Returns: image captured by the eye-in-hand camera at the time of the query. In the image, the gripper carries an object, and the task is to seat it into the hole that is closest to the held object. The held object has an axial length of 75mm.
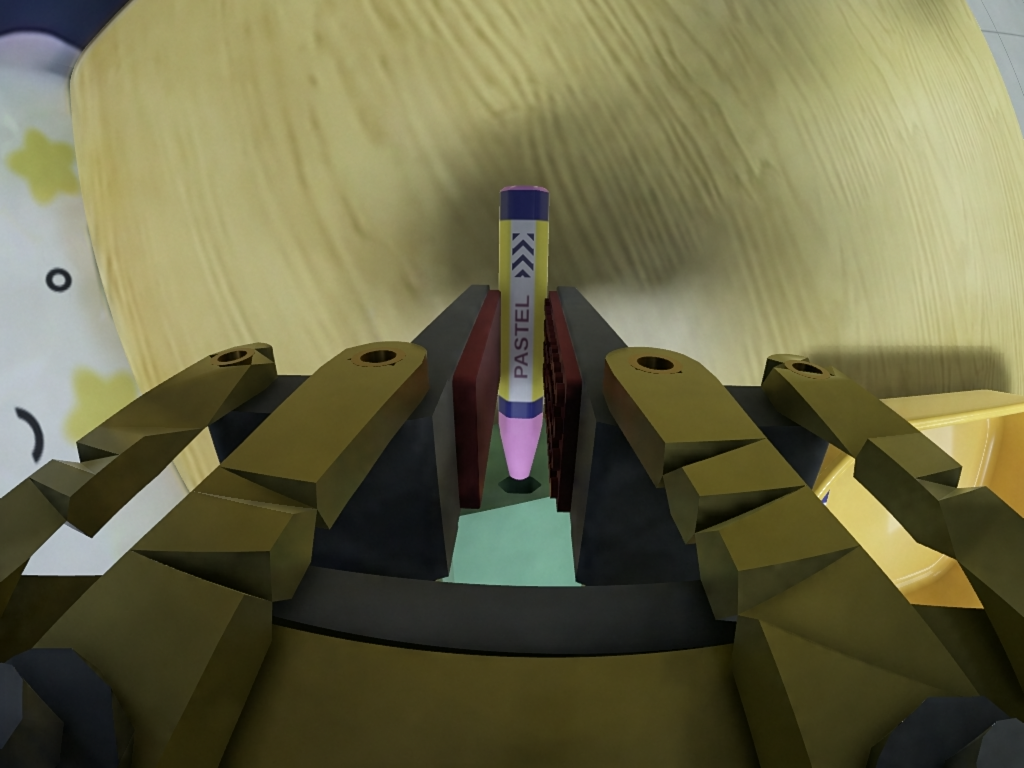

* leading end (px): (519, 476)
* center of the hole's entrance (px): (519, 484)
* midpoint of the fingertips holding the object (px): (522, 334)
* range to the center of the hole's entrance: 12.8 cm
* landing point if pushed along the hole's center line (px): (519, 489)
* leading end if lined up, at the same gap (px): (519, 471)
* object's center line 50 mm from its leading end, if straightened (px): (520, 290)
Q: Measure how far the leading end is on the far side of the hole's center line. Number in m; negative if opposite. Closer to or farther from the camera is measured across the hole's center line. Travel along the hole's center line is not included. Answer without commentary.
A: -0.0031
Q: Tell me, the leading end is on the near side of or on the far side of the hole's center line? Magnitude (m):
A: near side, 0.0031 m
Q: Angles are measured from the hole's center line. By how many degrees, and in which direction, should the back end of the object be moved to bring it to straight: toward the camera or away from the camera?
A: 4°, away from the camera
